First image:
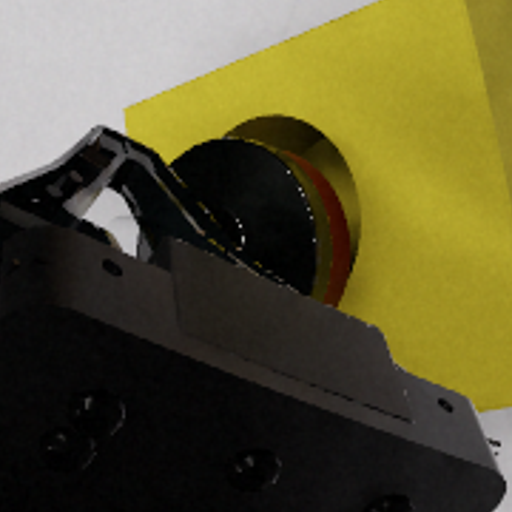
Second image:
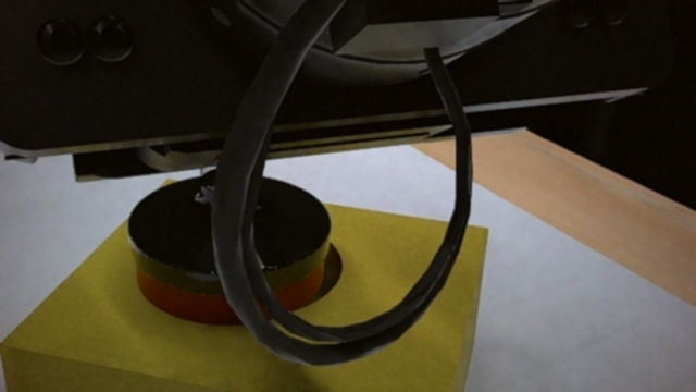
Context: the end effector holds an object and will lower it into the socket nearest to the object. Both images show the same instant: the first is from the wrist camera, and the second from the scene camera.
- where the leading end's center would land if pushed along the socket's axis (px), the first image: (264, 252)
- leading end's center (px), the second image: (231, 270)
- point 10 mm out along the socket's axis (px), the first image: (240, 224)
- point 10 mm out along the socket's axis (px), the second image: (245, 231)
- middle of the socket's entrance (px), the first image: (266, 225)
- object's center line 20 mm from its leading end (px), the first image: (208, 252)
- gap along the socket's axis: 0.9 mm
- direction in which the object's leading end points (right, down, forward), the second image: [-0.06, 0.88, 0.47]
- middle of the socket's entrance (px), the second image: (245, 263)
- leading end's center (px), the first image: (262, 252)
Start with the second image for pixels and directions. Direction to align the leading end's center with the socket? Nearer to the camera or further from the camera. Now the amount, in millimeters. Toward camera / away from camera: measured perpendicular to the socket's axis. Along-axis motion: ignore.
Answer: 5.1 mm further
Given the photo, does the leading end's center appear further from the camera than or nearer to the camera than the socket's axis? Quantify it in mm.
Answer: 5.1 mm nearer
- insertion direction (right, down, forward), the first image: [0.71, 0.14, 0.69]
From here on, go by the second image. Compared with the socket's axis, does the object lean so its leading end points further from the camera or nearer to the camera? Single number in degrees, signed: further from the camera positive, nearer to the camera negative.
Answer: 1
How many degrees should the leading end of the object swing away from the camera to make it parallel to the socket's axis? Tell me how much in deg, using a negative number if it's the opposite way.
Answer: -1
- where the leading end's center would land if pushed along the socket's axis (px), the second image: (231, 273)
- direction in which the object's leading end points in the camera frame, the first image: [0.69, 0.14, 0.71]
